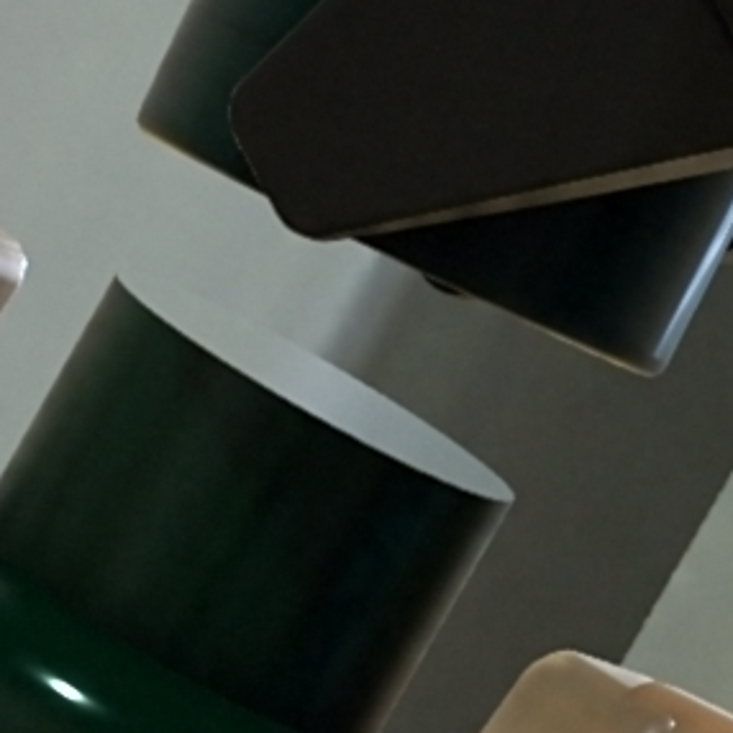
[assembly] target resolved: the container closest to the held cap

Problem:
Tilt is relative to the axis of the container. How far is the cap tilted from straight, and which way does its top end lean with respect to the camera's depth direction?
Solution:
4.3 degrees, top end away from the camera
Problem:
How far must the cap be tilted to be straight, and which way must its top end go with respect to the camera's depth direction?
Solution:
4.3 degrees, top end toward the camera
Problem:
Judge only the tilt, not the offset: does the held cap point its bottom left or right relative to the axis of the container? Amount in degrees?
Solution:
right, 4.0°
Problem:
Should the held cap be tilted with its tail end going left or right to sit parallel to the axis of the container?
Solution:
right
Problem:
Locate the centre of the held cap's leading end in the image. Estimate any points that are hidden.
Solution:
[395, 254]
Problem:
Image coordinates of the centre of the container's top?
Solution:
[315, 384]
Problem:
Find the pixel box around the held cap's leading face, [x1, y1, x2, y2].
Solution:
[132, 127, 658, 381]
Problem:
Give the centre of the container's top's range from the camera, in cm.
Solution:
56.4 cm
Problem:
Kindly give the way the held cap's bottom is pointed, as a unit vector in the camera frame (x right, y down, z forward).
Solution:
[-0.44, 0.90, 0.03]
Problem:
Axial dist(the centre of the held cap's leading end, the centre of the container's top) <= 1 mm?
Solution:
no
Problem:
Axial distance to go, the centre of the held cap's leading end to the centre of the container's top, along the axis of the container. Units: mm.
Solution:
10.4 mm
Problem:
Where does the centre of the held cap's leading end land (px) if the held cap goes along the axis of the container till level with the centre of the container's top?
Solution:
[319, 387]
